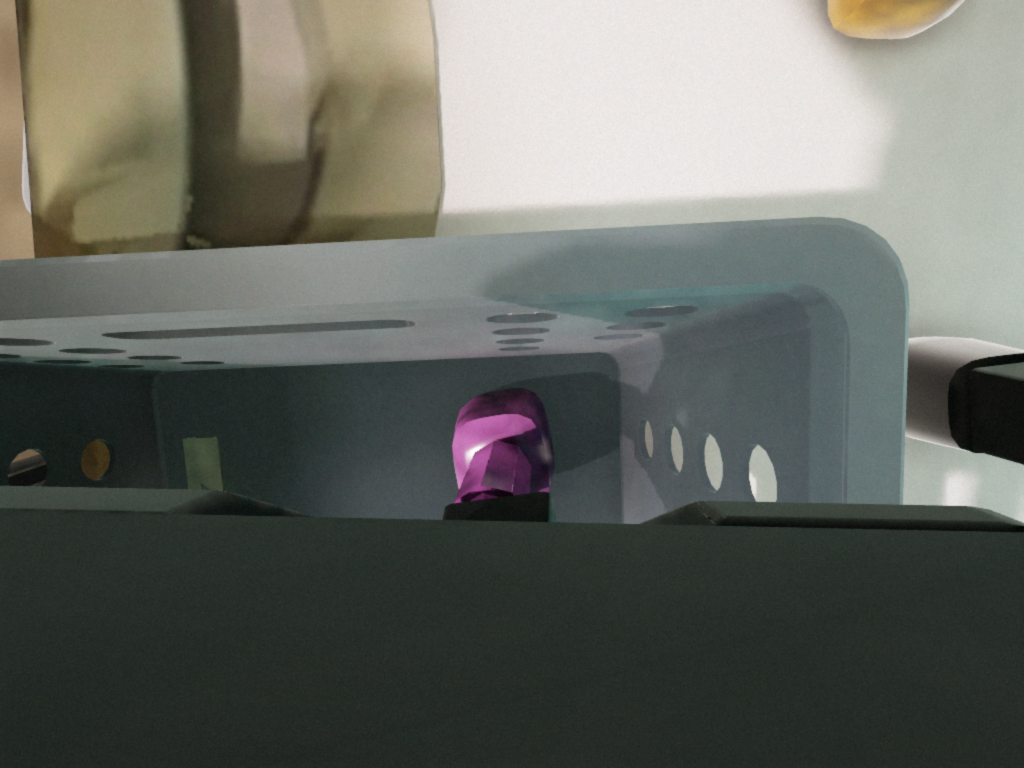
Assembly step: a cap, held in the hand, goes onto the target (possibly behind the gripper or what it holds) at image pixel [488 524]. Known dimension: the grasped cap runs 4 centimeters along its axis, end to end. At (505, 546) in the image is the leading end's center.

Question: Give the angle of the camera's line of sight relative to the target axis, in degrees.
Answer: 20.5
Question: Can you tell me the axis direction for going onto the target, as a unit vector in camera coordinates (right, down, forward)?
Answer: [0.04, -0.13, 0.99]
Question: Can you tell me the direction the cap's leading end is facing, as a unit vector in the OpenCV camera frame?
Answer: [0.05, -0.30, 0.95]
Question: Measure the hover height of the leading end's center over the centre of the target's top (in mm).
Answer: 3
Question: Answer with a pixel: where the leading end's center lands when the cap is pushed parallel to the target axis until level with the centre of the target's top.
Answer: (506, 539)
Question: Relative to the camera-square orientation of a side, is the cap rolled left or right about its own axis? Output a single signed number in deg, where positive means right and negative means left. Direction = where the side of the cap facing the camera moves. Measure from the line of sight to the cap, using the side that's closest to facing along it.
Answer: -15.0
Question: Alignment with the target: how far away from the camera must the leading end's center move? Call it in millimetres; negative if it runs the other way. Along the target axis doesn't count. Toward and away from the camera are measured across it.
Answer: -2
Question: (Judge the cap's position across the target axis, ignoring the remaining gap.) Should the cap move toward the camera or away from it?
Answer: toward
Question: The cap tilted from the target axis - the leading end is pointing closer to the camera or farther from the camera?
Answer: closer
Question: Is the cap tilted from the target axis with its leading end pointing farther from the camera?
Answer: no
